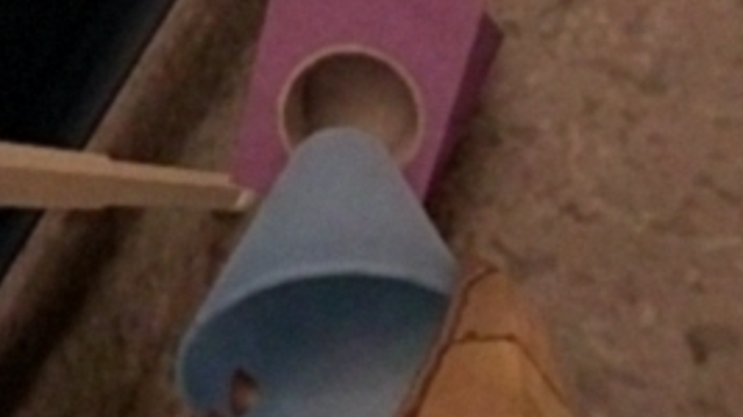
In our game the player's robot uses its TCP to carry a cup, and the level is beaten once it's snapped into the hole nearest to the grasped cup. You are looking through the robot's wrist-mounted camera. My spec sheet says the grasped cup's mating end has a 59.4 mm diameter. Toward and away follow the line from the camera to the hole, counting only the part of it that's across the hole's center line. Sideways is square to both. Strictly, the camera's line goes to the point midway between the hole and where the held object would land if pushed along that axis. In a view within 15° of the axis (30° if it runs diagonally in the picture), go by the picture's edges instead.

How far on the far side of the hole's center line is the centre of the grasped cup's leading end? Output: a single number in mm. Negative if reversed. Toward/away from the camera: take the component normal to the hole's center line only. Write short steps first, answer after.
Leading end at (341,167), hole at (350,119)
Gap along the axis ≈ 17.1 mm
Pushed straight in, it lands at (346,154)
Its miss has a component of 33.8 px to the far side
Scale that way ≈ 2.11 px/mm
Offset = 33.8 / 2.11 = 16.0 mm
Answer: 16.0
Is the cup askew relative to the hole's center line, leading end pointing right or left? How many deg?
Left, 14°
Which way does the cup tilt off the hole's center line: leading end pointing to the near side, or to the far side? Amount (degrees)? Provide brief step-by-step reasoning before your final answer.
Leading end at (341,167)
50 mm back along its center line: (341,256)
If it were straight, that would be at (319,218)
The difference has a component of 29.8 px to the far side
At about 2.78 px/mm, that's 29.8 / 2.78 = 10.7 mm
Its back end leans asin(10.7 / 50) = 12° that way, so its leading end points to the near side
Answer: Near side, 12°
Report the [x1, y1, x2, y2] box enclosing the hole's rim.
[283, 51, 418, 183]
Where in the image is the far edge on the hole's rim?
(323,176)
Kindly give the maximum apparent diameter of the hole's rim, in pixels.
135 px
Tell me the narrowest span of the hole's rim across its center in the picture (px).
130 px
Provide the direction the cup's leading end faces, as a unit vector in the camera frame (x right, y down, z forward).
[-0.07, -0.48, 0.87]
